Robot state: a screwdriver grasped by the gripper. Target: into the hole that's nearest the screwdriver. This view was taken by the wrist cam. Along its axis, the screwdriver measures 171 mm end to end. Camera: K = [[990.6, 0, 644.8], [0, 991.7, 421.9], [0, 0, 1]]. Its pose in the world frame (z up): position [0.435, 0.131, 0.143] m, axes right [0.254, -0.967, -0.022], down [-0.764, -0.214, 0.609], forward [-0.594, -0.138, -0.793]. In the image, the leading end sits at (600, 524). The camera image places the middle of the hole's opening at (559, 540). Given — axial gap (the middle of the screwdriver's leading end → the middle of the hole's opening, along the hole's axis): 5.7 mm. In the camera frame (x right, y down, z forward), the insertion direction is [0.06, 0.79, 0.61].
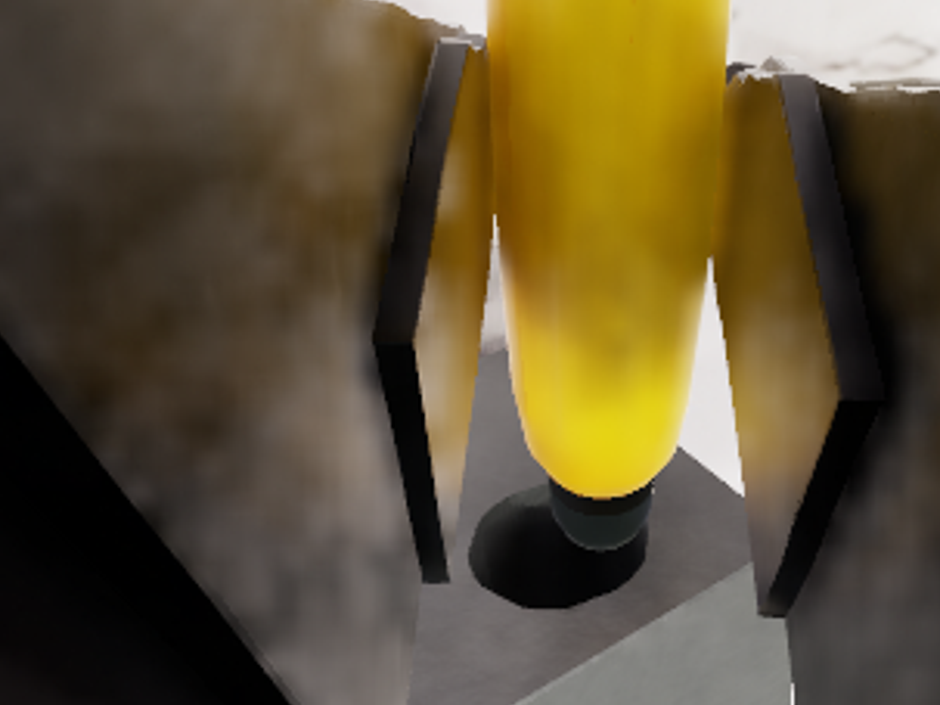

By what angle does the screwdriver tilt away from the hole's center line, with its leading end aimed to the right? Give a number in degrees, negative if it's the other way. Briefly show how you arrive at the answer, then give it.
Leading end at (600, 524)
50 mm back along its center line: (607, 162)
If it were straight, that would be at (554, 129)
The difference has a component of 45.3 px to the right
At about 11.09 px/mm, that's 45.3 / 11.09 = 4.1 mm
Its rear end leans asin(4.1 / 50) = 5° that way, so its leading end points to the left
So: -5

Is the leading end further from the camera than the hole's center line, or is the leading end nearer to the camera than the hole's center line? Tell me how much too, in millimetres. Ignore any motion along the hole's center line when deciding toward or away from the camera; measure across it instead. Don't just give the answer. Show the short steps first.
Leading end at (600, 524), hole at (559, 540)
Gap along the axis ≈ 5.7 mm
Pushed straight in, it lands at (604, 557)
Its miss has a component of 23.4 px nearer to the camera
Scale that way ≈ 5.48 px/mm
Offset = 23.4 / 5.48 = 4.3 mm
So: Nearer, 4.3 mm

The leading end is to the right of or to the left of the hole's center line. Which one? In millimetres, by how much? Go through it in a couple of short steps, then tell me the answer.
Leading end at (600, 524), hole at (559, 540)
Gap along the axis ≈ 5.7 mm
Pushed straight in, it lands at (604, 557)
Its miss has a component of 42.8 px to the right
Scale that way ≈ 7.82 px/mm
Offset = 42.8 / 7.82 = 5.5 mm
So: Right, 5.5 mm

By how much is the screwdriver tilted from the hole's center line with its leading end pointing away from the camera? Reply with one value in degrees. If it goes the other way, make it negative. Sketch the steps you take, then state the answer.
If it were straight, the screwdriver would be seen about 47° from end-on
It's seen about 39° from end-on
Its rear end leans 47 - 39 = 8° nearer to the camera, so its leading end points further from the camera
So: 8

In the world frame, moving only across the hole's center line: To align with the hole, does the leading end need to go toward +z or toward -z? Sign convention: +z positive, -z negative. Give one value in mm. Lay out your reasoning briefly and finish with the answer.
Move to the right ≈ -5.5 mm, along [0.31, -0.94, -0.17]
Move further from the camera ≈ 4.3 mm, along [-0.05, 0.16, -0.99]
z: -5.5 × -0.17 + 4.3 × -0.99 = -3.3 mm
So: -3.3

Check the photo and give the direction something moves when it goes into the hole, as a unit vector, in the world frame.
[-0.95, -0.31, 0.00]

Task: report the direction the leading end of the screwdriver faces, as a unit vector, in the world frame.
[-0.97, -0.21, -0.13]
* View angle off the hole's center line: 46 degrees
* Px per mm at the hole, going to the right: 7.7
